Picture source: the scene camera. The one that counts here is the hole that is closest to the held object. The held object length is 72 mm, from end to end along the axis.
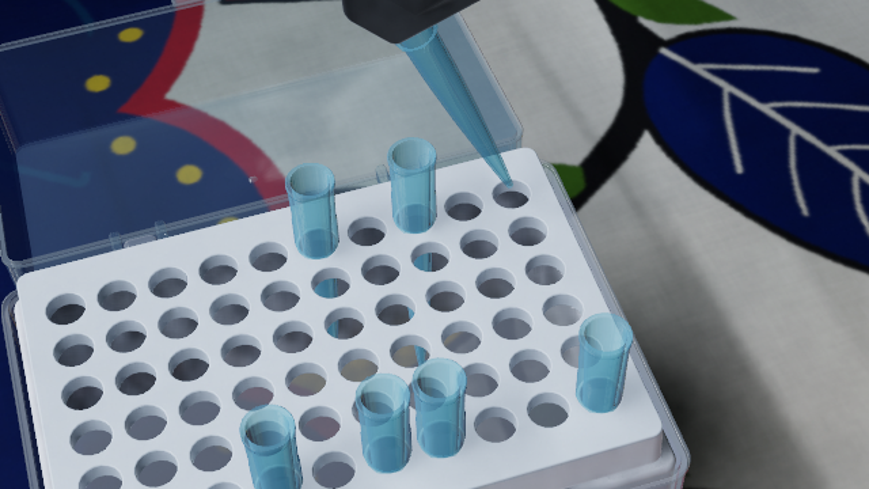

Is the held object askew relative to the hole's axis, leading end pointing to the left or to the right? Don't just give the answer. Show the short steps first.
Leading end at [510, 185]
50 mm back along its center line: [419, 39]
If it were straight, that would be at [509, 6]
The difference has a component of 89.3 px to the left
At about 5.44 px/mm, that's 89.3 / 5.44 = 16.4 mm
Its rear end leans asin(16.4 / 50) = 19° that way, so its leading end points to the right
So: Right

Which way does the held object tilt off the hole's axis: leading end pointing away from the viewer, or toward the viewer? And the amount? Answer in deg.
Away, 6°
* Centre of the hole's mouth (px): [511, 193]
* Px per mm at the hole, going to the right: 4.8
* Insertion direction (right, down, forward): [0.04, 0.63, 0.78]
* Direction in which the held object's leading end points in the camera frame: [0.37, 0.51, 0.78]
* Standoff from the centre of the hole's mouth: 2.9 mm
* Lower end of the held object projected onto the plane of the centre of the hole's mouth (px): [510, 194]
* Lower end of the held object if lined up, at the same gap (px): [511, 184]
